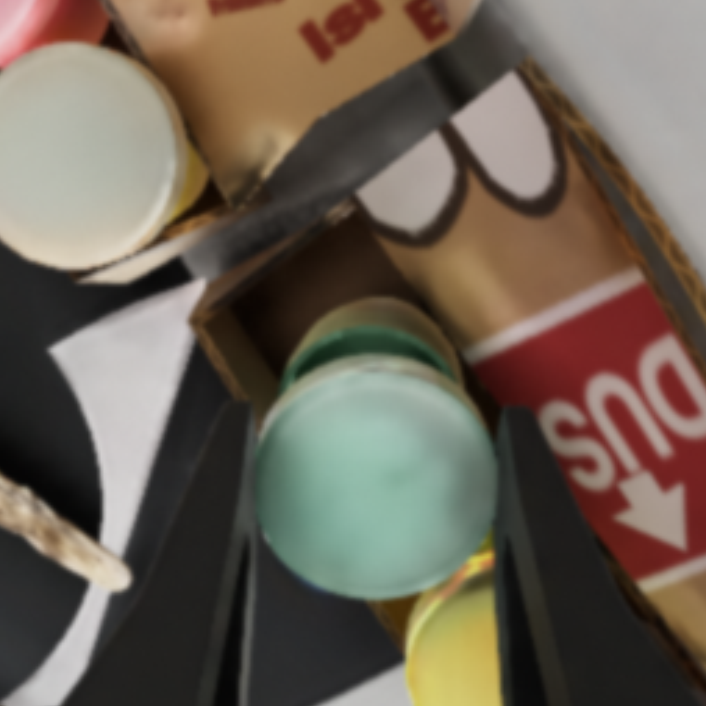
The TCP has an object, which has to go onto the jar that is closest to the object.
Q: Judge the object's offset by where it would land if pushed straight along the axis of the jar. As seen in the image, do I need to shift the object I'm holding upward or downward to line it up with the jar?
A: upward
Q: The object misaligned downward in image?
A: Yes
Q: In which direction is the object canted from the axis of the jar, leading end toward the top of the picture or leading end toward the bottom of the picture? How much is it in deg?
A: Up, 4 degrees
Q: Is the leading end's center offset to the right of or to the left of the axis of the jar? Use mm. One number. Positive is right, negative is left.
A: 0.8
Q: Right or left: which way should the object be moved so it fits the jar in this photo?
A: left
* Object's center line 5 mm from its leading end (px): (375, 479)
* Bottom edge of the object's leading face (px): (375, 573)
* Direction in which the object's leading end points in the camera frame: [-0.06, 0.02, 1.00]
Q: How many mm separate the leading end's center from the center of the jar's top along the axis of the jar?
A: Can't tell exactly when looking along the axis: roughly 0 to 13 mm. A side view would settle it.
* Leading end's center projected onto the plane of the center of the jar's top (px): (375, 458)
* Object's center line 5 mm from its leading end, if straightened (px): (373, 477)
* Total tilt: 5 degrees
